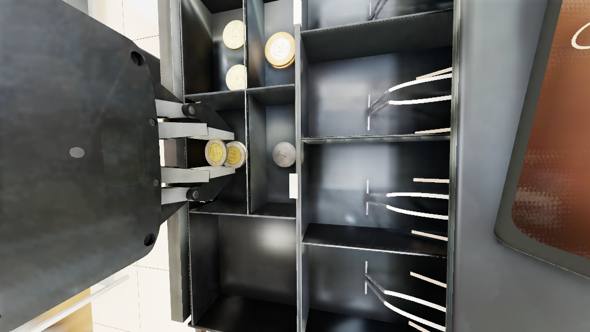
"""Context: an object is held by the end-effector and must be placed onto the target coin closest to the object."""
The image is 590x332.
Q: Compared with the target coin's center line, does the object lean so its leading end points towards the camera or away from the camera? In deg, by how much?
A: towards, 10.0 degrees
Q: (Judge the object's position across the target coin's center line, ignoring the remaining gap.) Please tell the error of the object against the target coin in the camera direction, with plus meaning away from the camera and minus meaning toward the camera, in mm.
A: +8.9 mm
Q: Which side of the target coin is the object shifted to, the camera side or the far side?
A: The far side, 8.9 mm.
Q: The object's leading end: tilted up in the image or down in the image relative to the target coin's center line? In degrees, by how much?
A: up, 1.6 degrees
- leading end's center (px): [216, 152]
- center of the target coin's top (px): [232, 155]
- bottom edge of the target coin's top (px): [232, 169]
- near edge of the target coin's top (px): [245, 155]
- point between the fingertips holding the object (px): [220, 153]
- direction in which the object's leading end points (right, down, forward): [0.38, -0.07, 0.92]
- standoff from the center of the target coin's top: 11.8 mm
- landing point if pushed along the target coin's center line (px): [224, 152]
